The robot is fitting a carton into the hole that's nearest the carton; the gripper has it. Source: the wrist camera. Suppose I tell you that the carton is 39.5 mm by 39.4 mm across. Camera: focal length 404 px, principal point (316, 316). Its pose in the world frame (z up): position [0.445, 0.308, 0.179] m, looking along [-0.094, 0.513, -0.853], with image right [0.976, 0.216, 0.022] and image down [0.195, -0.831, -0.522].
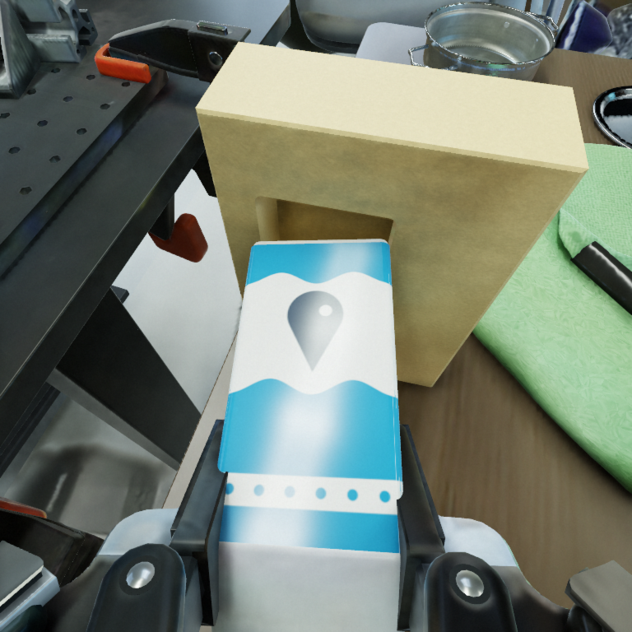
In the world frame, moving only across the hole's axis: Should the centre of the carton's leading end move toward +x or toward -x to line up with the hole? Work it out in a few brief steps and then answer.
Move to the right ≈ -2.4 mm, along [0.99, 0.00, -0.13]
Move further from the camera ≈ -5.9 mm, along [-0.13, 0.00, -0.99]
x: -2.4 × 0.99 + -5.9 × -0.13 = -1.6 mm
Answer: -x

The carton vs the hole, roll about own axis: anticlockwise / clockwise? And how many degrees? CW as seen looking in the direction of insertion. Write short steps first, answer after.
Across its leading end, its midline runs from (265, 278) to (384, 275)
Matched to the hole, that would run from (264, 274) to (384, 280)
So it's rolled about 7° anticlockwise
Answer: Anticlockwise, 7 degrees

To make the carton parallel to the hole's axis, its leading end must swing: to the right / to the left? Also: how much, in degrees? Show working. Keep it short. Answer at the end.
Leading end at (324, 277)
50 mm back along its center line: (317, 433)
If it were straight, that would be at (284, 428)
The difference has a component of 33.0 px to the right
At about 3.86 px/mm, that's 33.0 / 3.86 = 8.5 mm
Its back end leans asin(8.5 / 50) = 10° that way, so its leading end points to the left
Answer: Right, 10 degrees

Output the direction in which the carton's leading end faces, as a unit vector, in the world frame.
[-0.17, 0.99, 0.02]

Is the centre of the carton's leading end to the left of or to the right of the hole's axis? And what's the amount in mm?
Right, 2.4 mm

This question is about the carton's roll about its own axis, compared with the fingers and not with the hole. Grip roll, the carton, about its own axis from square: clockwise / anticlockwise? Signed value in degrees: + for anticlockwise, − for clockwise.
6

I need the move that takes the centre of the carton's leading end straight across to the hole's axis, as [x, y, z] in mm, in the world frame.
[-1.6, 0.0, 6.2]

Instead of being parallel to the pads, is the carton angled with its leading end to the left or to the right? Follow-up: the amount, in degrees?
Right, 1 degree

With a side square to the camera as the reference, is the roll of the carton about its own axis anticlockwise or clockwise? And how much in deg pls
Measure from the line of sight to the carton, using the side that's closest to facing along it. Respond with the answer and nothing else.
Anticlockwise, 6 degrees

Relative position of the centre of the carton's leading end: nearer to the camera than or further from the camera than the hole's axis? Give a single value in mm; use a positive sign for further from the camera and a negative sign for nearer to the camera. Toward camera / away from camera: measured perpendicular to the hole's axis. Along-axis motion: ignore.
5.9

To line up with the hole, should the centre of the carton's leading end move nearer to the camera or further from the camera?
Nearer
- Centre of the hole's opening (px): (322, 255)
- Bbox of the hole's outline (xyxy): [254, 194, 398, 302]
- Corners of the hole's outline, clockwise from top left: (254, 194), (398, 219), (376, 302), (266, 281)
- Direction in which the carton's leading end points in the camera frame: [0.05, -0.86, 0.50]
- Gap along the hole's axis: 3.6 mm
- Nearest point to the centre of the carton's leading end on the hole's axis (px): (320, 263)
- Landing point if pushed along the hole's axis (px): (326, 268)
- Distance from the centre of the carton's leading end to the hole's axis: 6.4 mm
